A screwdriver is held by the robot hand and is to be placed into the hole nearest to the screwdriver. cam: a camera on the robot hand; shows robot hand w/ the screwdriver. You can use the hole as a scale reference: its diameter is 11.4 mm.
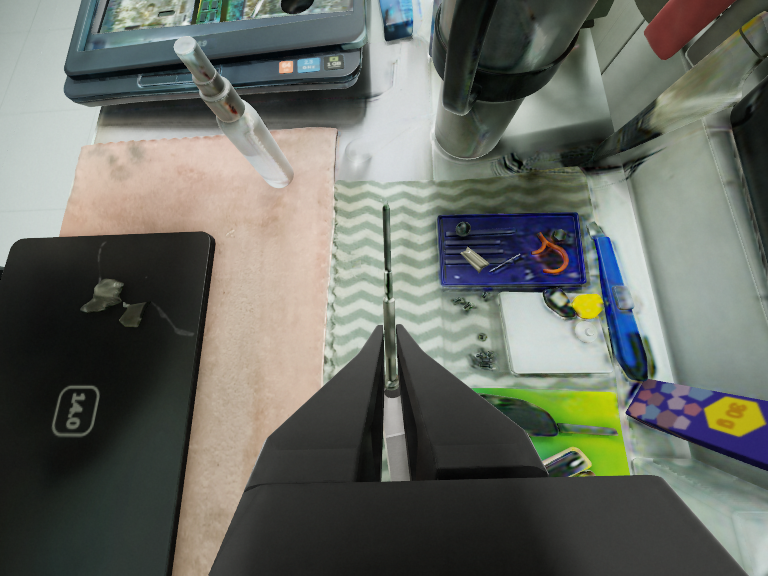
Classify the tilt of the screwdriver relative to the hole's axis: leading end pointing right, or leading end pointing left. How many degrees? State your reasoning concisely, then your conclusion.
Leading end at [391, 383]
50 mm back along its center line: [389, 315]
If it were straight, that would be at [381, 302]
The difference has a component of 6.0 px right
At about 1.93 px/mm, that's 6.0 / 1.93 = 3.1 mm
Its rear end leans asin(3.1 / 50) = 4° that way, so its leading end points left
Answer: Left, 4°
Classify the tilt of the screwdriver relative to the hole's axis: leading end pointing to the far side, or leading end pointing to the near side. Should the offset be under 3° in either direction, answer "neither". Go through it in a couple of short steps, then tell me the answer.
If it were straight, the screwdriver would be seen about 56° from end-on
It's seen about 38° from end-on
Its rear end leans 56 - 38 = 18° to the near side, so its leading end points to the far side
Answer: Far side
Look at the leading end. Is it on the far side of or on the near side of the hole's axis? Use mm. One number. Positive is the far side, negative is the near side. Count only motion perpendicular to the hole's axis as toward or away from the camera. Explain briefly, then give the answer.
Leading end at [391, 383], hole at [393, 391]
Gap along the axis ≈ 8.4 mm
Pushed straight in, it lands at [392, 396]
Its miss has a component of 4.4 px to the near side
Scale that way ≈ 1.07 px/mm
Offset = 4.4 / 1.07 = 4.1 mm
Answer: -4.1
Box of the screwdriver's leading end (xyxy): [382, 376, 399, 391]
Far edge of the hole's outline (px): [392, 386]
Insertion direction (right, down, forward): [0.12, 0.97, 0.19]
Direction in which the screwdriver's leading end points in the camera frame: [0.04, 0.87, 0.49]
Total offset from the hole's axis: 4.2 mm
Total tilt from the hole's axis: 19°
